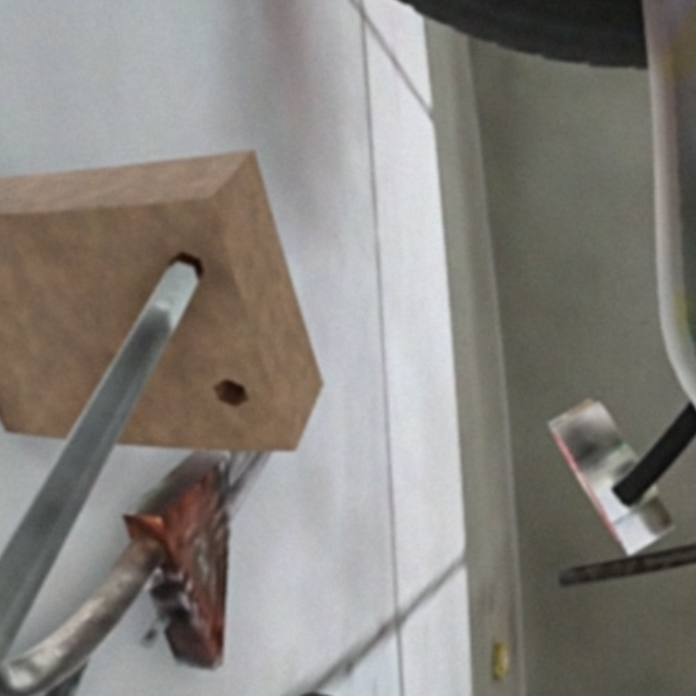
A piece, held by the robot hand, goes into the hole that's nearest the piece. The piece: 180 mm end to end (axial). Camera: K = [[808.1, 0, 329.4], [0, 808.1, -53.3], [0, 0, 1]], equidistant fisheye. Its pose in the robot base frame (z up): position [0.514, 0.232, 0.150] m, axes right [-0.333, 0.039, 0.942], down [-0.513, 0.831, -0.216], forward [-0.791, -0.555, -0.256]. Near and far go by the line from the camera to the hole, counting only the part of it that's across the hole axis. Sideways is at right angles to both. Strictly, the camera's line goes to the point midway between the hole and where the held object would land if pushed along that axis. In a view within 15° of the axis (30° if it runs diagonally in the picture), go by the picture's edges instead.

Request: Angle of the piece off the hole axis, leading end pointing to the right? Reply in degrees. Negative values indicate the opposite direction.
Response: -7
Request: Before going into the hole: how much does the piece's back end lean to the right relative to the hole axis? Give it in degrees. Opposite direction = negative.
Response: 7
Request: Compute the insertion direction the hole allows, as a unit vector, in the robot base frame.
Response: [-0.77, -0.63, 0.00]
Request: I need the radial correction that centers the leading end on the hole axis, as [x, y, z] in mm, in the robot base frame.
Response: [0.1, -0.1, -0.3]
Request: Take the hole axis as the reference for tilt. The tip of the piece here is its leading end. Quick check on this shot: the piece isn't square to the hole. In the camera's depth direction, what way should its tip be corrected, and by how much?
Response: Toward the camera, 8°
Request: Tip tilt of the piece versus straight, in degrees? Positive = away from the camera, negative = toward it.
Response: +8°
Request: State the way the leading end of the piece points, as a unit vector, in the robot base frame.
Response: [-0.76, -0.62, -0.18]
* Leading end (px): (182,275)
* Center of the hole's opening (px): (186,268)
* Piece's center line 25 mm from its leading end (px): (148,343)
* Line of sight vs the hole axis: 38°
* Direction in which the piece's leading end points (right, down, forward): [0.06, -0.09, 0.99]
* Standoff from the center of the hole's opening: 2.9 mm
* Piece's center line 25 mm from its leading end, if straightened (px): (125,344)
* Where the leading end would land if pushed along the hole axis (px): (188,268)
